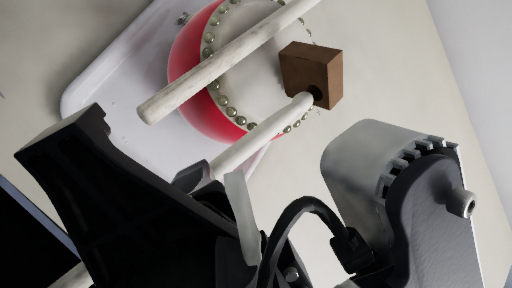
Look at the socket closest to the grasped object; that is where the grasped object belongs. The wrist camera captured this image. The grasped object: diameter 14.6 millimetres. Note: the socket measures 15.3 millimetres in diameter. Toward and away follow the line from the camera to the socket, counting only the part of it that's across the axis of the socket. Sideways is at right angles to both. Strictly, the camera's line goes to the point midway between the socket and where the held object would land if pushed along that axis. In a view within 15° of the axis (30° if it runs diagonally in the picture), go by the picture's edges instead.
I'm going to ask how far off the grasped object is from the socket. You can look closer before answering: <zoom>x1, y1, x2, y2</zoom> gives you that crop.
<zoom>260, 50, 360, 150</zoom>
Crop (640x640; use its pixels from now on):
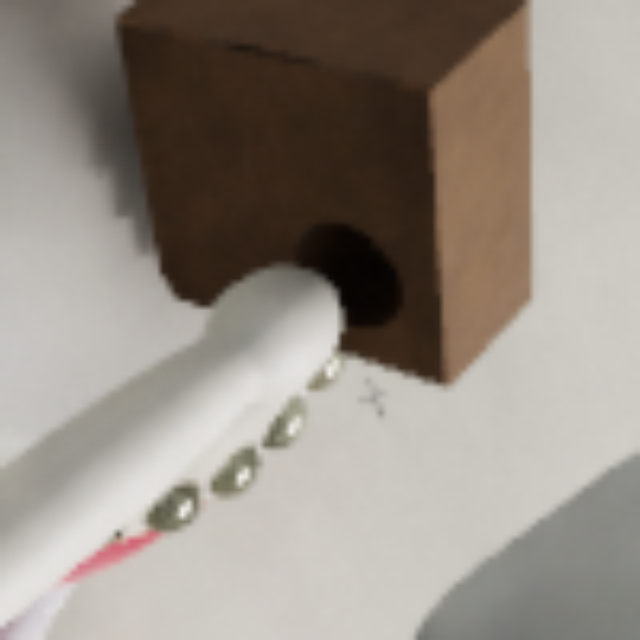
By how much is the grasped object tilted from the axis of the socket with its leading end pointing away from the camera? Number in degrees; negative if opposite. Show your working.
If it were straight, the grasped object would be seen about 50° from end-on
It's seen about 57° from end-on
Its back end leans 57 - 50 = 7° away from the camera, so its leading end points towards the camera
Final answer: -7
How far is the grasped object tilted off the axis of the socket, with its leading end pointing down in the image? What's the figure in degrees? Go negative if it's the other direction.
5
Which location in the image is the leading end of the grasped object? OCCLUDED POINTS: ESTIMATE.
(325, 290)
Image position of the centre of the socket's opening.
(348, 276)
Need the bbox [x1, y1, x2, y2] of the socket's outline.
[296, 221, 401, 328]
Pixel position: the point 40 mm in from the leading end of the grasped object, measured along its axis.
(91, 475)
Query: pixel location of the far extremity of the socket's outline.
(318, 304)
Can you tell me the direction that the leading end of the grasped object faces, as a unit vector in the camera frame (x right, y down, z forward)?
[0.74, -0.59, 0.33]
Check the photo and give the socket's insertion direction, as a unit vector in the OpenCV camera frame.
[0.65, -0.62, 0.44]
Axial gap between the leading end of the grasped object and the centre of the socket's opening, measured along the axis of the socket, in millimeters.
2.5 mm
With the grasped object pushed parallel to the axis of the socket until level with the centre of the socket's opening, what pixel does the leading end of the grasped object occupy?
(336, 279)
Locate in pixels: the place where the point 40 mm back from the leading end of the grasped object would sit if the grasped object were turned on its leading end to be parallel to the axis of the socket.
(123, 483)
